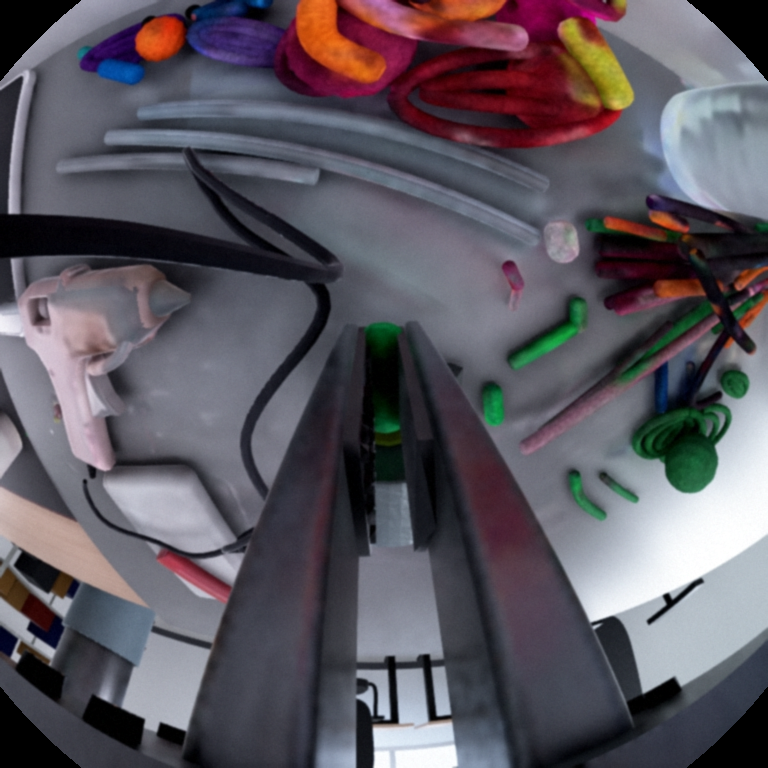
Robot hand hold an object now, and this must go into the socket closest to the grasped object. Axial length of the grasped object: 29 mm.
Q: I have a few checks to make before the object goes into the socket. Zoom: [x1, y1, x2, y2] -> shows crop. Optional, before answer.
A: [280, 250, 560, 530]
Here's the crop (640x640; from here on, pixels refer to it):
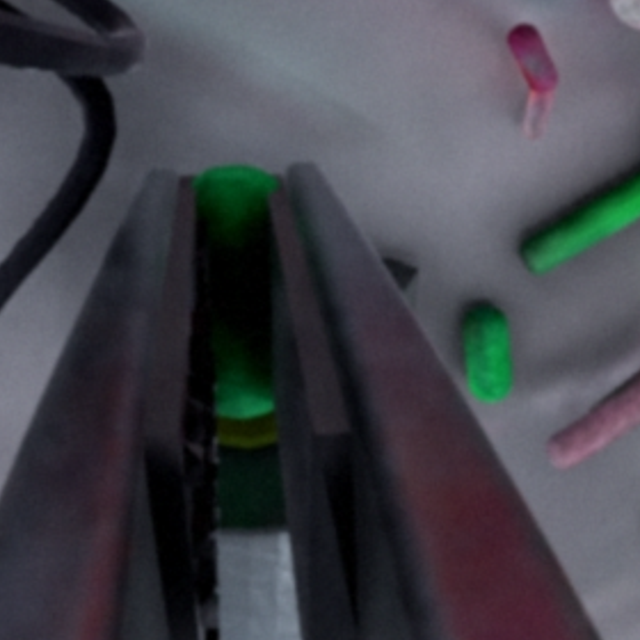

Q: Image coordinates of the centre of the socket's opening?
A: [244, 400]

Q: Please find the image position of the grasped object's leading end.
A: [242, 405]

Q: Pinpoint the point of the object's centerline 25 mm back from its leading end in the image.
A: [233, 204]

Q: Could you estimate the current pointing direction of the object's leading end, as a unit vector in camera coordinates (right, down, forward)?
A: [0.04, 0.91, 0.41]

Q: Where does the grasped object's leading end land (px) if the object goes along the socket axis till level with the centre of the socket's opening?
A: [242, 448]

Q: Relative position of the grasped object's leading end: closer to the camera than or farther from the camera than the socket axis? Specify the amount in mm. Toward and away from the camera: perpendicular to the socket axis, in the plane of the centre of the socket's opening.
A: closer, 10.3 mm

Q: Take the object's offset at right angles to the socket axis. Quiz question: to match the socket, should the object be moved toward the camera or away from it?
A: Away from it

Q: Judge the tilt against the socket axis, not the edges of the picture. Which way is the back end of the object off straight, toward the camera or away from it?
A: Away from the camera, by 4.4°.

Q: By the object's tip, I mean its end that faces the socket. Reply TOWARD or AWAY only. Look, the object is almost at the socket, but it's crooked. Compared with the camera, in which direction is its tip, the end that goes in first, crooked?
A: TOWARD

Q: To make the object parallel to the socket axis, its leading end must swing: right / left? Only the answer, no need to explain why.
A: left

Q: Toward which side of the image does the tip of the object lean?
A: Right
